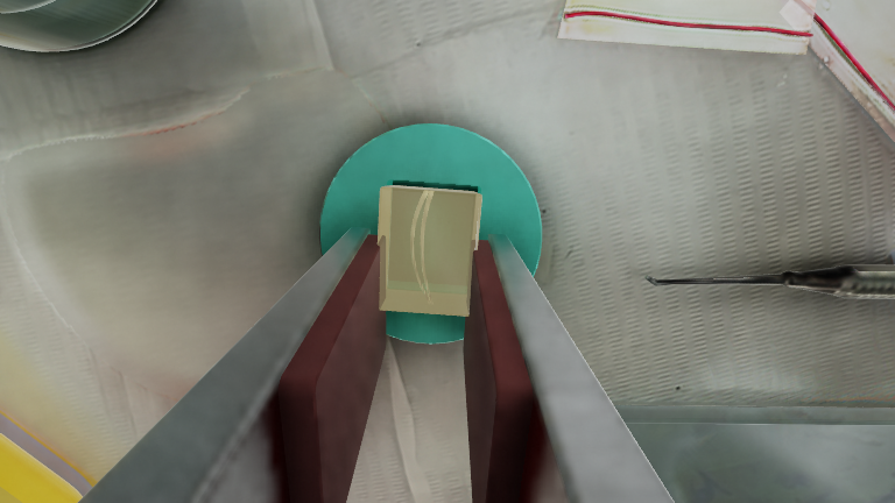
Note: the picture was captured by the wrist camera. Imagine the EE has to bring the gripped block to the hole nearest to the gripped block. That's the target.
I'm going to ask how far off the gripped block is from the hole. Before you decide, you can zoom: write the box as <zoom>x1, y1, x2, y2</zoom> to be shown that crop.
<zoom>330, 160, 530, 360</zoom>
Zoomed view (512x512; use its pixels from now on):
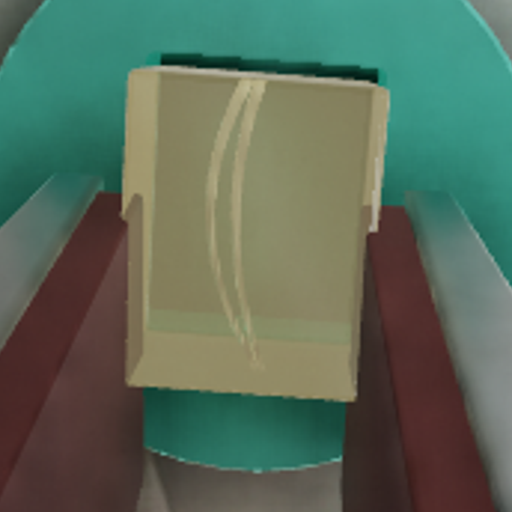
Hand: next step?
It's lined up and straight, so slide it straight in.
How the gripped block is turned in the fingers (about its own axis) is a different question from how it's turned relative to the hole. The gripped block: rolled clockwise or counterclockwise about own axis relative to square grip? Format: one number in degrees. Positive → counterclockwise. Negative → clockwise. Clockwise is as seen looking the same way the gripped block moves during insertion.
-1.6
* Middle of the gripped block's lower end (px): [257, 208]
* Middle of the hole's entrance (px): [257, 205]
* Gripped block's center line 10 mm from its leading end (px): [251, 230]
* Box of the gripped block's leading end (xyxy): [144, 64, 375, 345]
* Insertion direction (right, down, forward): [0.00, -0.19, 0.98]
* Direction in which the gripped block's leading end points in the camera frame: [0.00, -0.17, 0.98]
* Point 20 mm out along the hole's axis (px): [243, 259]
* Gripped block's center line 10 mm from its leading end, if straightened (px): [251, 232]
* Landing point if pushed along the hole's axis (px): [258, 203]
